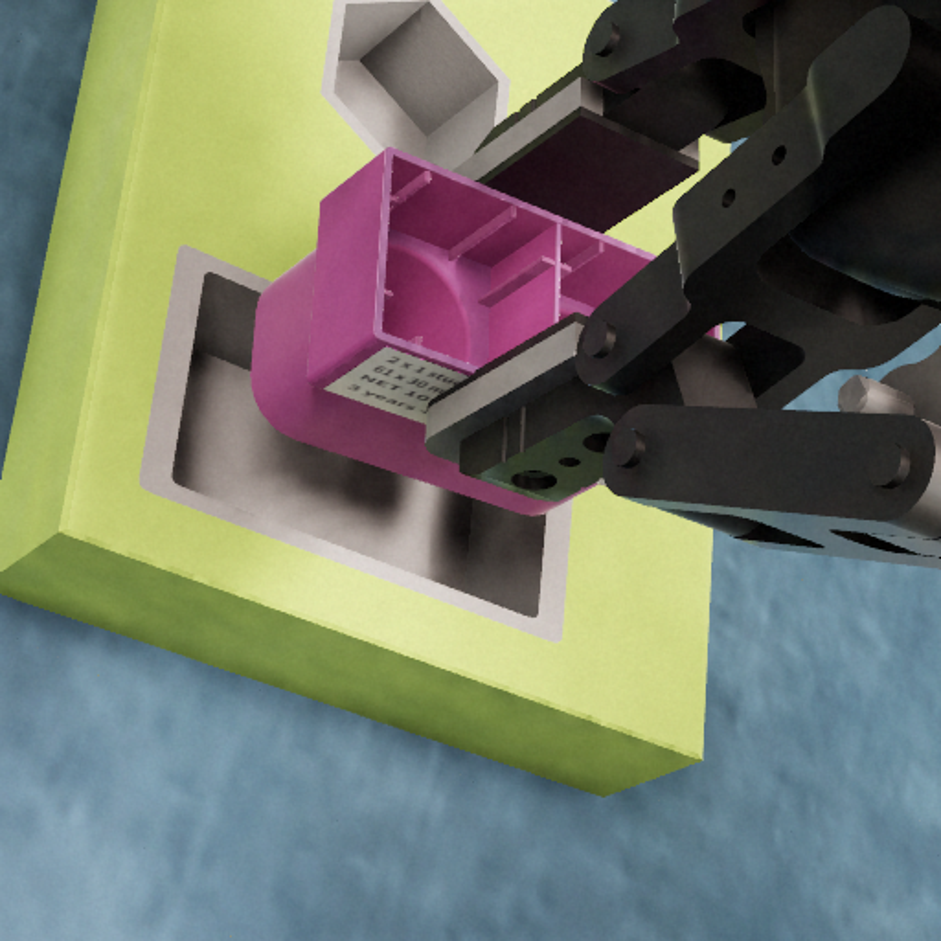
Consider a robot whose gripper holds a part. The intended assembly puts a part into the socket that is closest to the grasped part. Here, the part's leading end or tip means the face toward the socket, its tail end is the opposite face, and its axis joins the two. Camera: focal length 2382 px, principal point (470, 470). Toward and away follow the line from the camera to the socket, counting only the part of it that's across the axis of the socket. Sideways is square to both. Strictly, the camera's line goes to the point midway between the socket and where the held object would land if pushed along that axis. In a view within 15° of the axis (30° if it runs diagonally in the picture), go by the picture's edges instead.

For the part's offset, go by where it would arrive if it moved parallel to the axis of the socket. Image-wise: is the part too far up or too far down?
Too far up

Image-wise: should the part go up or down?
Down

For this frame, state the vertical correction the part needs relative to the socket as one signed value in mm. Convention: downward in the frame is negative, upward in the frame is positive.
-3.3 mm

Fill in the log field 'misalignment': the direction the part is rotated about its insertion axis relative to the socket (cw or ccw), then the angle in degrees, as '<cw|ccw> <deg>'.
ccw 4

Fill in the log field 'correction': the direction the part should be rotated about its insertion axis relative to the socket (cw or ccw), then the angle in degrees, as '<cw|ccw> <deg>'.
cw 4

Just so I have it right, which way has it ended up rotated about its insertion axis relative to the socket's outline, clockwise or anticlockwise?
Anticlockwise

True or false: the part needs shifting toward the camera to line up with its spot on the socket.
True
